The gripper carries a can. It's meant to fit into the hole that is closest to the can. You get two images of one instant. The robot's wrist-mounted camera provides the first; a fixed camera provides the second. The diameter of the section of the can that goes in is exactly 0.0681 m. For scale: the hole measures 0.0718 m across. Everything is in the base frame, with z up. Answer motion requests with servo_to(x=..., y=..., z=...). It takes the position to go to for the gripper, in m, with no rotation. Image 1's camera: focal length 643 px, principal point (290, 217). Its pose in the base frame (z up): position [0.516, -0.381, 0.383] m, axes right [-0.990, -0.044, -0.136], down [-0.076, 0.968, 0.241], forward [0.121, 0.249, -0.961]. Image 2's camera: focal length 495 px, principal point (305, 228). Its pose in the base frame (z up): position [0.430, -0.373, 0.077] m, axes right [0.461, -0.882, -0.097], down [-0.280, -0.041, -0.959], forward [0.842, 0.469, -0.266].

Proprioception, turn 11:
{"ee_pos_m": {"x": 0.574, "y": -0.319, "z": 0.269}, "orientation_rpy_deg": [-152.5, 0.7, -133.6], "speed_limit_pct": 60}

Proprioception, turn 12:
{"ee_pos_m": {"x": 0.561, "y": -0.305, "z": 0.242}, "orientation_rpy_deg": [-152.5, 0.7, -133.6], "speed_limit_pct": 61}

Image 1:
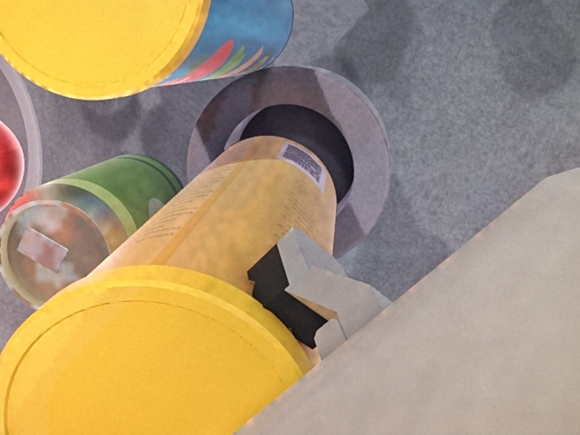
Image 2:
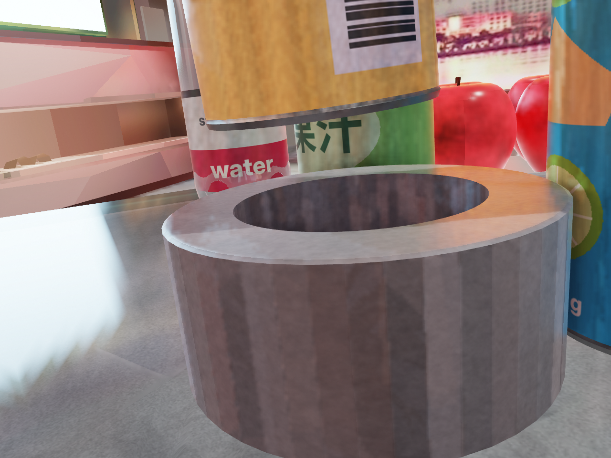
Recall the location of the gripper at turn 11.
{"x": 0.574, "y": -0.319, "z": 0.269}

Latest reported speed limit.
61%

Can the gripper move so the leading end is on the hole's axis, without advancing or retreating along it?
servo_to(x=0.556, y=-0.316, z=0.242)
